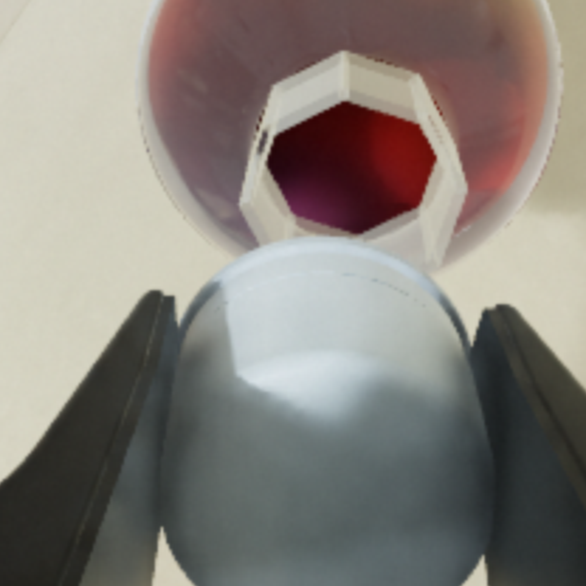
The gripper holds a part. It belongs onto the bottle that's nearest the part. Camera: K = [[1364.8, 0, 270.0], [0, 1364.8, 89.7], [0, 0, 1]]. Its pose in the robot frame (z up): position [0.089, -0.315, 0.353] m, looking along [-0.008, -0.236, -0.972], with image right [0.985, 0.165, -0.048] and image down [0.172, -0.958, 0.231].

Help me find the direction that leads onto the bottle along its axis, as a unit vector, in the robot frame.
[0.00, 0.00, -1.00]
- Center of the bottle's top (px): [352, 197]
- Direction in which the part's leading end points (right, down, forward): [0.02, -0.33, 0.94]
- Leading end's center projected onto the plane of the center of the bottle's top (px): [322, 312]

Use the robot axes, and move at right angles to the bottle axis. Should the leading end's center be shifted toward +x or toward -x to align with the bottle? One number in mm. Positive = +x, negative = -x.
1

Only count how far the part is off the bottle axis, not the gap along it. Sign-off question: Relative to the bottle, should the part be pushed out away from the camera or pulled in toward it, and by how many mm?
In toward the camera, 14 mm

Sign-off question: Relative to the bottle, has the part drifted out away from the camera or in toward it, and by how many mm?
Out away from the camera, 14 mm
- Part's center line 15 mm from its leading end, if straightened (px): [319, 440]
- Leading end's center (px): [321, 372]
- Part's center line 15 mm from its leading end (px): [323, 455]
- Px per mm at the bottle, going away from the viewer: 8.4

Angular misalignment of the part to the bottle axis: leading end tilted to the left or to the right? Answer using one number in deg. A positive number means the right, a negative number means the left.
-1.3

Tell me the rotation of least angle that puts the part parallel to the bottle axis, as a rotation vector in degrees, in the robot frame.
[-5, -2, 0]
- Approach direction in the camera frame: [0.05, -0.23, 0.97]
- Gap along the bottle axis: 16 mm

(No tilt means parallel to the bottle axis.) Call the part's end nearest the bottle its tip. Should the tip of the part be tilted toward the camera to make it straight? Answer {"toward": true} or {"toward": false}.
{"toward": false}
